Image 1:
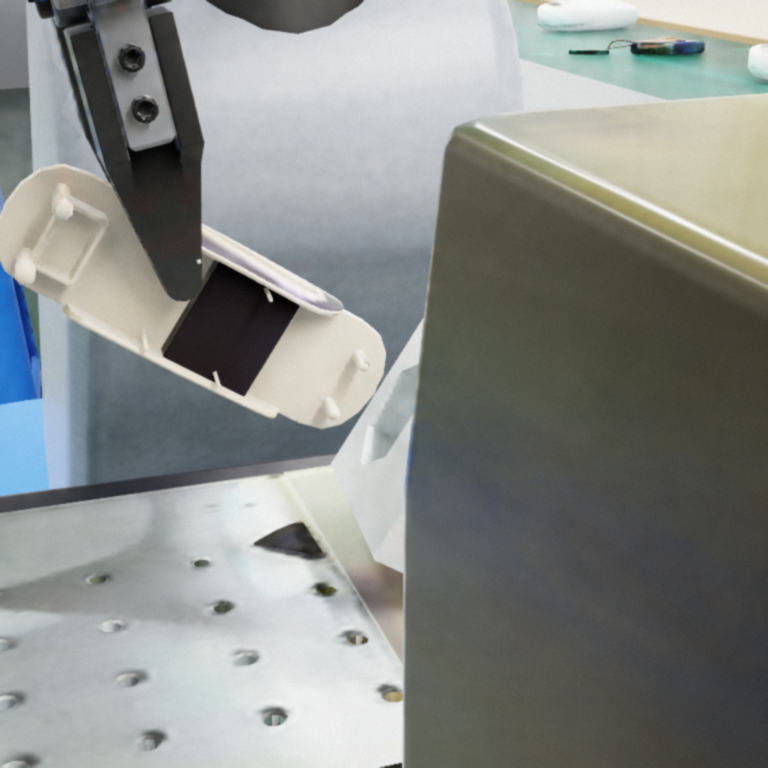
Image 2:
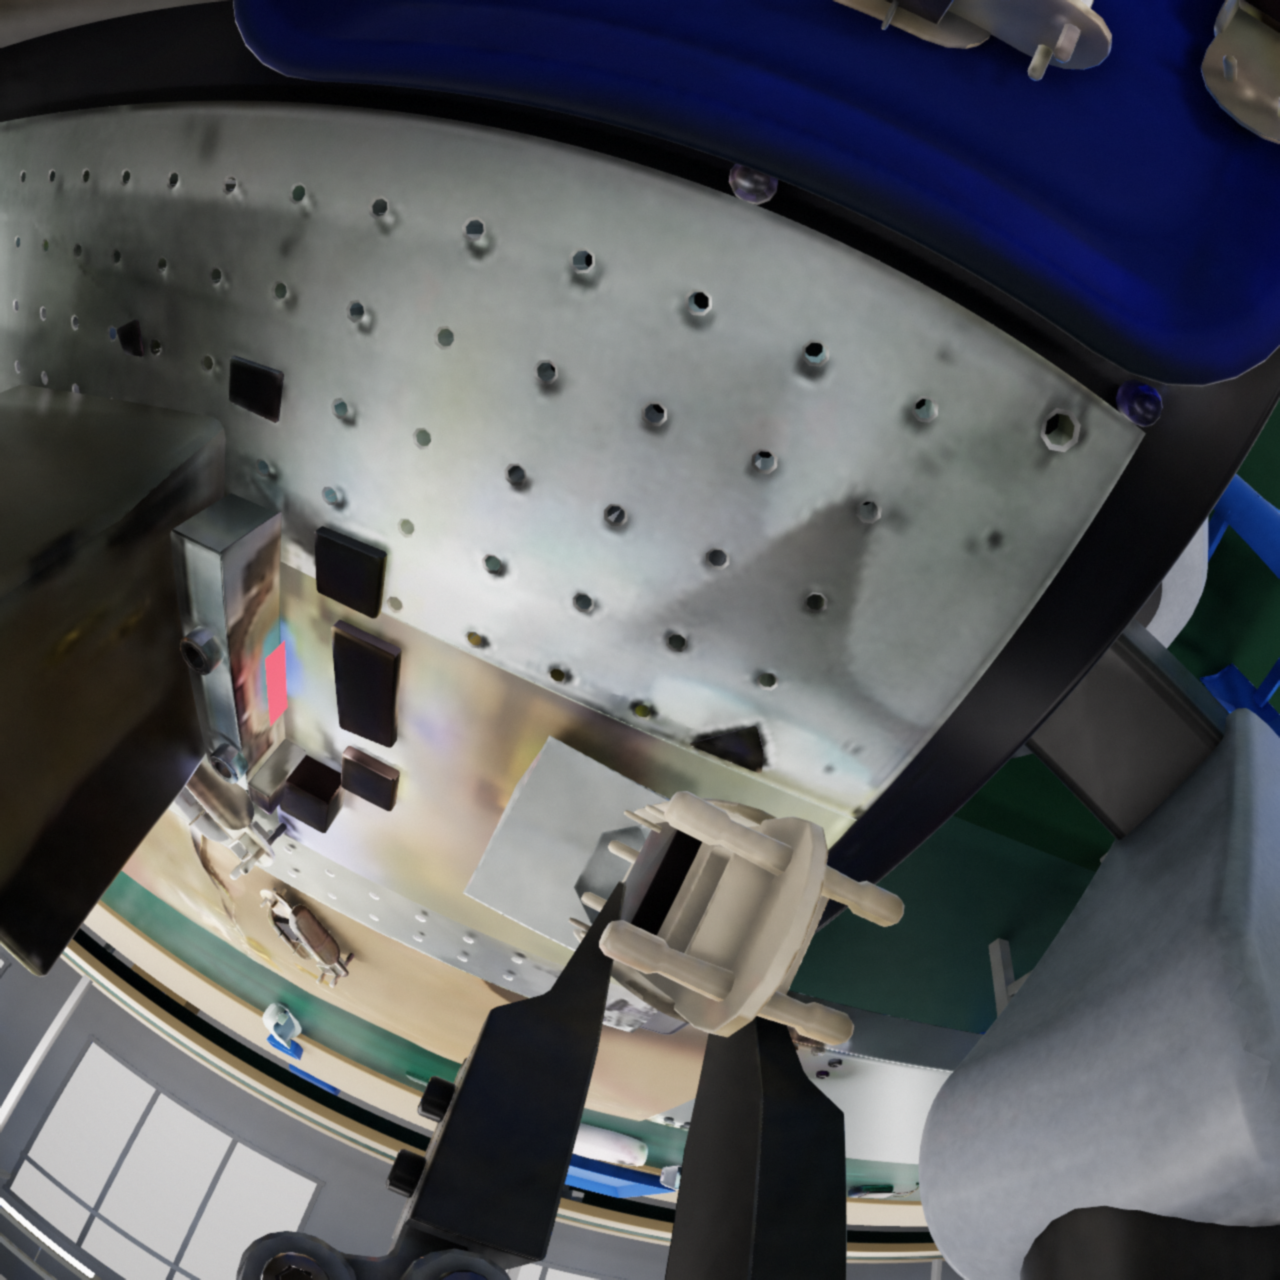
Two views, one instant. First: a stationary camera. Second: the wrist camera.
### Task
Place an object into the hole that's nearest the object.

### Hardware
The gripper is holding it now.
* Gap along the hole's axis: 7.0 mm

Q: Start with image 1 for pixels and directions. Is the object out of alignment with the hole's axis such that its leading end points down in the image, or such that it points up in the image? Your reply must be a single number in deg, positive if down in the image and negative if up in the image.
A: 0
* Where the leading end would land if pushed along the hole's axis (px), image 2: [619, 883]
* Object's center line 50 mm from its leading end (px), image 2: [681, 903]
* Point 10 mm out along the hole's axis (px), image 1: [358, 395]
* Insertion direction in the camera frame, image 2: [-0.20, 0.31, 0.93]
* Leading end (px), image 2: [624, 885]
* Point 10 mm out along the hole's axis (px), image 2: [629, 878]

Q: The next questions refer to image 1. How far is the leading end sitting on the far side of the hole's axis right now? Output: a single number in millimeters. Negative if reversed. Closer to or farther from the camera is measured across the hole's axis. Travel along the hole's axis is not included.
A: -0.1
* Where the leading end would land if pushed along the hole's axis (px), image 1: [397, 405]
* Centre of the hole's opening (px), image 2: [621, 876]
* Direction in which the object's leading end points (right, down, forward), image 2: [-0.21, 0.31, 0.93]
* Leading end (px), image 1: [372, 393]
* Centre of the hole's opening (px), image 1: [393, 413]

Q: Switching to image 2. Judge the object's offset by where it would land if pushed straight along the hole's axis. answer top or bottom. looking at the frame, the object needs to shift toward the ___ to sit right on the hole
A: top

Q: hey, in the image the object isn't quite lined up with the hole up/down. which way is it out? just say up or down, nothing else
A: down
